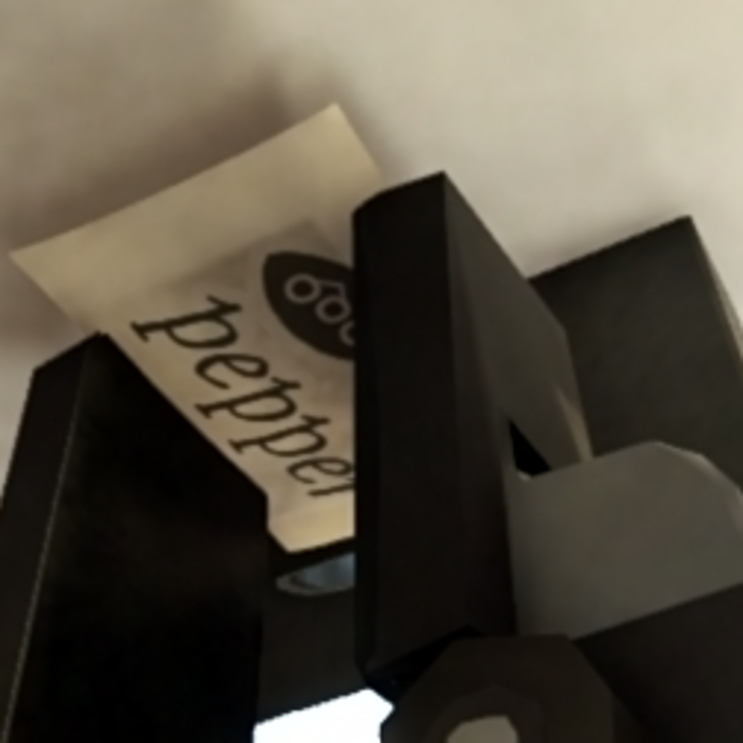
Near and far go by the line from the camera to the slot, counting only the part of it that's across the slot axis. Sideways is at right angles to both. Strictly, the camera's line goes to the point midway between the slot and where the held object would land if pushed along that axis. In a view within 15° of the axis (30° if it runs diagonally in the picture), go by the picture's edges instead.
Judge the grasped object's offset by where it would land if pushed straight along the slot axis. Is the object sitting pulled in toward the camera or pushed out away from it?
Pulled in toward the camera, 2.6 mm.
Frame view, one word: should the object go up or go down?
down
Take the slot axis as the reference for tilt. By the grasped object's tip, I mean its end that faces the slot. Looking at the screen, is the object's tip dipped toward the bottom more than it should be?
Yes
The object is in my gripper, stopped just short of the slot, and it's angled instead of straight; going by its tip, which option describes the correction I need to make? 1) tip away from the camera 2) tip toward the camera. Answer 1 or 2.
1
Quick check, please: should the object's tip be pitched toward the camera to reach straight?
No
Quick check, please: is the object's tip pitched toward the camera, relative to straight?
Yes
